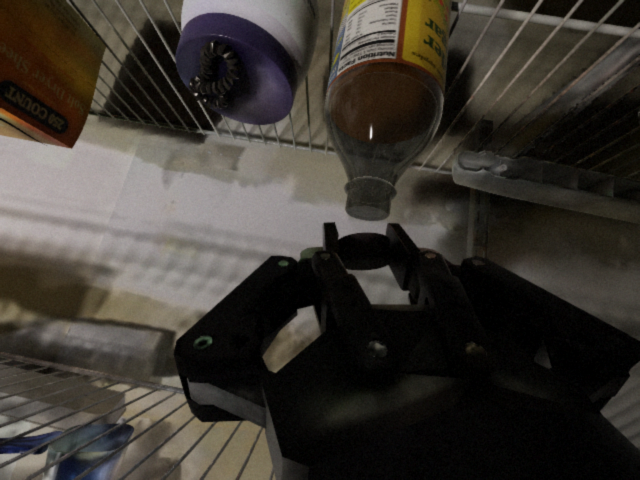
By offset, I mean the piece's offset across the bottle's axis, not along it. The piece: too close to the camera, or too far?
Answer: Too far
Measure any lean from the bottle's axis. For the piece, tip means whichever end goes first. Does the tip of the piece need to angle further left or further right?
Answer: Further right
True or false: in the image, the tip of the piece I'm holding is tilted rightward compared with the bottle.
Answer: False
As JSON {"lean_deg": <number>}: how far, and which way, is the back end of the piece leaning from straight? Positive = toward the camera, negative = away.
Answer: {"lean_deg": 5.7}
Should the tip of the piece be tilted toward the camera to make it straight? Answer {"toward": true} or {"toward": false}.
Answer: {"toward": true}
